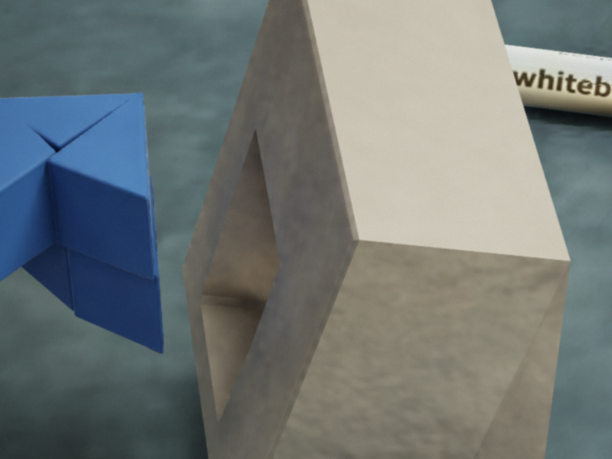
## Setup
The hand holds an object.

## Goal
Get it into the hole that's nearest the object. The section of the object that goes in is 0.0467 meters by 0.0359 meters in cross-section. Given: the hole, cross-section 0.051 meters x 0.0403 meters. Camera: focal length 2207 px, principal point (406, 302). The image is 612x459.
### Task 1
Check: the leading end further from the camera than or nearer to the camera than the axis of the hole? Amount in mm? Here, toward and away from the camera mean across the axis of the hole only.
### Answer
4.0 mm further
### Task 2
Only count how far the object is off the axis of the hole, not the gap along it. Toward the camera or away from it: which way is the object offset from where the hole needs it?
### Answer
Away
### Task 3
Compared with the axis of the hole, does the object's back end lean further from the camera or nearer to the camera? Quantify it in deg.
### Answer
12° further
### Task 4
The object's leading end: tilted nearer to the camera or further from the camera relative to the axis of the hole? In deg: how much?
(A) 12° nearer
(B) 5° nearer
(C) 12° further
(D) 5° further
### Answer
A
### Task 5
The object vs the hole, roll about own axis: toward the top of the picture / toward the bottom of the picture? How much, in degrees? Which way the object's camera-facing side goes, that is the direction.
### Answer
2° up
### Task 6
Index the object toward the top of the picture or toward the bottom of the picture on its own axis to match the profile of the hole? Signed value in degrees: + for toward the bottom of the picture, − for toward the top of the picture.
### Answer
2
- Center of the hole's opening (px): (237, 281)
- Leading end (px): (156, 223)
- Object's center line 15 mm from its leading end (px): (84, 229)
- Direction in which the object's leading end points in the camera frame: [0.99, -0.08, 0.12]
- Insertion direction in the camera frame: [0.94, 0.09, 0.33]
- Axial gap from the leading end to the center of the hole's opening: 17.5 mm
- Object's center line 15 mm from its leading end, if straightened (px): (85, 216)
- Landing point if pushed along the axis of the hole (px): (237, 231)
